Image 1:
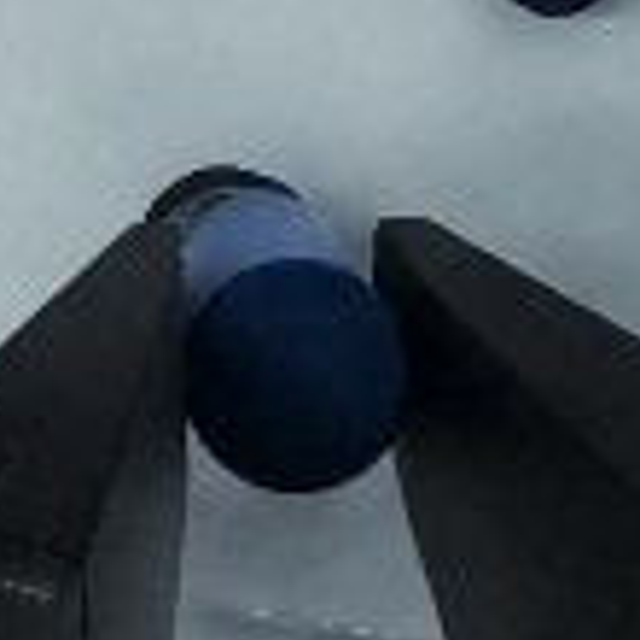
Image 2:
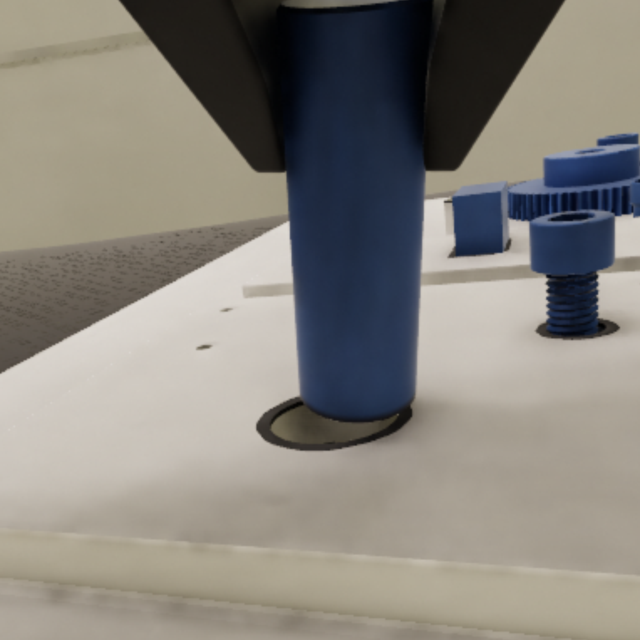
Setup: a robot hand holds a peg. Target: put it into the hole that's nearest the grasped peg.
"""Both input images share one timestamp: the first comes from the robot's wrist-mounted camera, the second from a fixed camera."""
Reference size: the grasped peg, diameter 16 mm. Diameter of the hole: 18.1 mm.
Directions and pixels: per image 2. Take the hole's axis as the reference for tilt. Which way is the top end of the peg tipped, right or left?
It's tipped right.

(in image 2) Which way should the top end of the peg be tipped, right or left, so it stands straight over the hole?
It should be tipped left.

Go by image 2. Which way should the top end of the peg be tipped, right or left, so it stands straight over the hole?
It should be tipped left.

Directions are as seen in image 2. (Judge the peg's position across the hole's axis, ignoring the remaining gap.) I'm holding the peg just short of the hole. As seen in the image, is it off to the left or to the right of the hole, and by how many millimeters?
To the right, 3.7 mm

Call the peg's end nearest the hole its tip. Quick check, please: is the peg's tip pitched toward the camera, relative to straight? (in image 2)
No

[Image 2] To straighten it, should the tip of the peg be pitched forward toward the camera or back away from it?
The tip should be pitched forward toward the camera.
